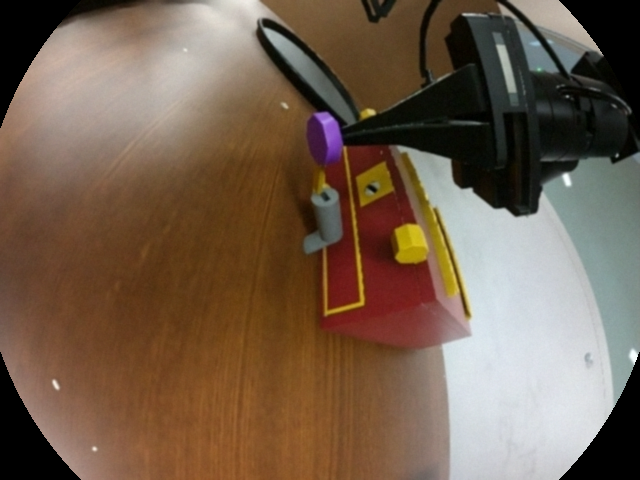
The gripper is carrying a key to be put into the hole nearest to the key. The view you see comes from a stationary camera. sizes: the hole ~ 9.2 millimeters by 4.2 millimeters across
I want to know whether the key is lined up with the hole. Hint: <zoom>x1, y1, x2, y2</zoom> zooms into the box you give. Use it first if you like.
<zoom>270, 140, 370, 240</zoom>
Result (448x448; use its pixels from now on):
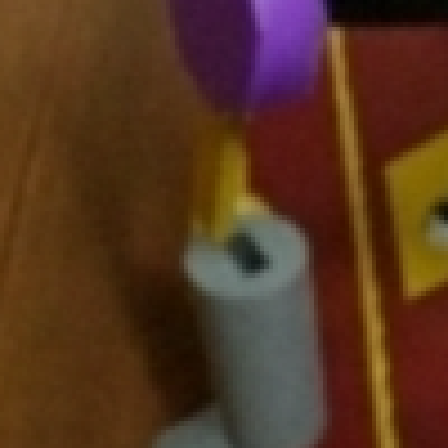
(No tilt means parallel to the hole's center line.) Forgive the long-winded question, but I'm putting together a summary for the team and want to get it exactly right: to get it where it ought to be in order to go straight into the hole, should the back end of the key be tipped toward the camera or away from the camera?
Away
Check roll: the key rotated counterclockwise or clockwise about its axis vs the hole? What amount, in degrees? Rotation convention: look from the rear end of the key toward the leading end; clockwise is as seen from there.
Unclear from this view: probably between 24 degrees clockwise and 4 degrees counterclockwise. A closer look or another angle would help.
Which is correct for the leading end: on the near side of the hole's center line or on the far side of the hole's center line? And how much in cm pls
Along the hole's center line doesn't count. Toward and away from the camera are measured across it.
0.32 cm to the far side
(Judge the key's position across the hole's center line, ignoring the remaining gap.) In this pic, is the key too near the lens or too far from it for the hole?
Too far
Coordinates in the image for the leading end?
(209, 233)
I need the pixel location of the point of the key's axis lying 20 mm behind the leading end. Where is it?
(222, 129)
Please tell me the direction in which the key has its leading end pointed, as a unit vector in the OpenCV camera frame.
[-0.09, 0.51, 0.86]
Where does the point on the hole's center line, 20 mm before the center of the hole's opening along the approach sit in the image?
(225, 139)
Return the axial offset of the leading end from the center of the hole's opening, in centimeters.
0.19
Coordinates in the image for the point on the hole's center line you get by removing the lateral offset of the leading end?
(243, 242)
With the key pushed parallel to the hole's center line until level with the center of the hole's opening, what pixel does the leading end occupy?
(211, 243)
